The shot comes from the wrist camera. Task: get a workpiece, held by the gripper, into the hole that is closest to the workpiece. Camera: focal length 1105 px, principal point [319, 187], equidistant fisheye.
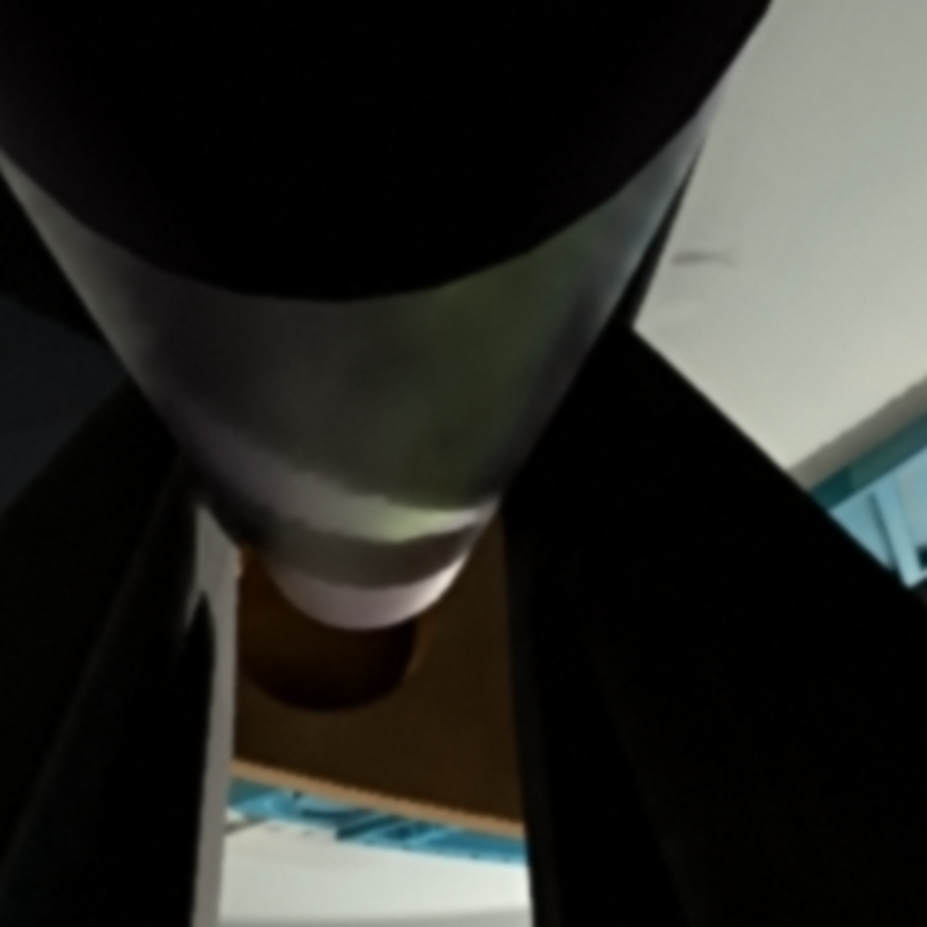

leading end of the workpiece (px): [362, 522]
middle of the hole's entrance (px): [326, 601]
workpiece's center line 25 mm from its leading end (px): [361, 451]
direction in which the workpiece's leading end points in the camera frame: [0.04, 0.46, 0.89]
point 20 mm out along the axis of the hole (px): [351, 545]
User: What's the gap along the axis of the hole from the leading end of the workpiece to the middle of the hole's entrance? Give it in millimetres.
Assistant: Unclear when looking along the axis: roughly 12 to 24 mm. A side view would help.
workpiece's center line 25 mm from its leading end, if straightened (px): [412, 405]
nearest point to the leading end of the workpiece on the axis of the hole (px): [345, 559]
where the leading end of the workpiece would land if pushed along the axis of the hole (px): [341, 570]
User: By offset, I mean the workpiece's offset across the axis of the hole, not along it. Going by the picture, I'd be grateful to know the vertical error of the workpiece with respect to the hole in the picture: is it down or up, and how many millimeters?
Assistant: Up, 3.2 mm
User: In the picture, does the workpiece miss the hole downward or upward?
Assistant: It misses upward in the picture.
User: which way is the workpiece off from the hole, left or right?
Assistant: right
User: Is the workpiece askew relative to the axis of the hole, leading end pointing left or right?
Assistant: right
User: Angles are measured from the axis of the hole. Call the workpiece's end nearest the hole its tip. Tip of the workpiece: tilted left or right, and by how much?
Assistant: Right by 7°
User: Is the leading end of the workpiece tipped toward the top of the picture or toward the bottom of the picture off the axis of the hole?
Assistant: up
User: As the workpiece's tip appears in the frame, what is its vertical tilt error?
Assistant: Tip tilted up
